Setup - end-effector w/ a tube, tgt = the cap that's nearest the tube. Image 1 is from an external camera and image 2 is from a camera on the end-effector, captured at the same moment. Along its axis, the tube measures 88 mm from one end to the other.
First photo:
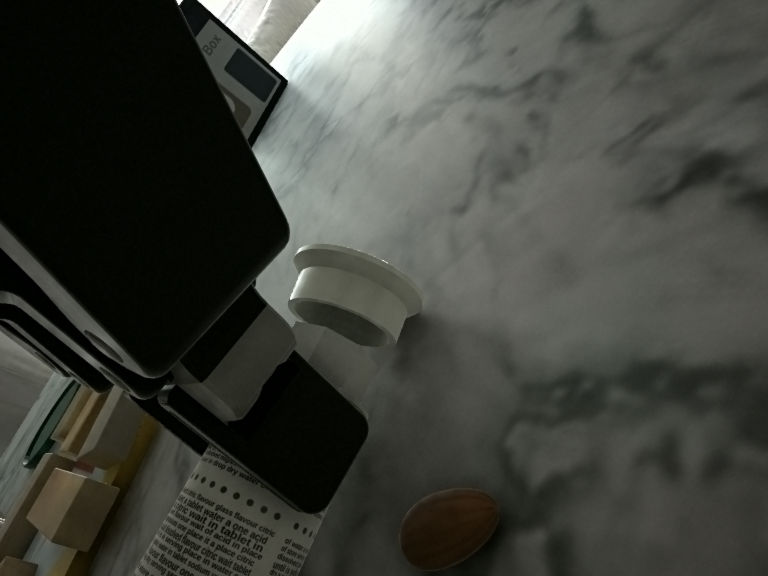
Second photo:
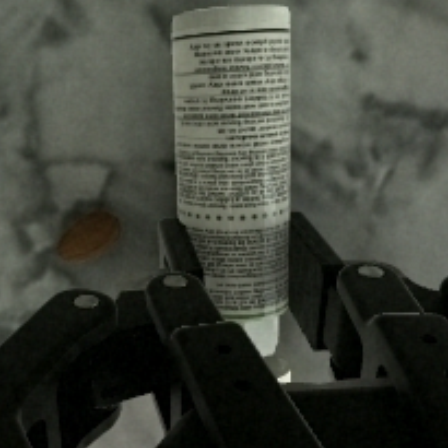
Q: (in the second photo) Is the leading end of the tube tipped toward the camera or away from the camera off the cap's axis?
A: away

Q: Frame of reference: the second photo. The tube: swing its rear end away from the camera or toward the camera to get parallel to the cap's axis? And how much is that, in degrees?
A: 7.5° away
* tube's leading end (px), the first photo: (332, 348)
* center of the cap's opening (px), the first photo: (341, 325)
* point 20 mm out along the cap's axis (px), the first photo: (311, 401)
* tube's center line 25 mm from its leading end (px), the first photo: (283, 443)
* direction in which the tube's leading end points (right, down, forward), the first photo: [0.40, -0.80, 0.46]
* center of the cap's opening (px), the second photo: (236, 364)
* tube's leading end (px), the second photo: (235, 342)
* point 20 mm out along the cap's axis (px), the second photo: (235, 294)
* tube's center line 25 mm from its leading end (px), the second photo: (233, 256)
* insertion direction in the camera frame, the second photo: [0.03, 1.00, 0.09]
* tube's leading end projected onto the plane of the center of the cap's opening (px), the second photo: (235, 364)
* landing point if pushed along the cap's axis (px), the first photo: (342, 325)
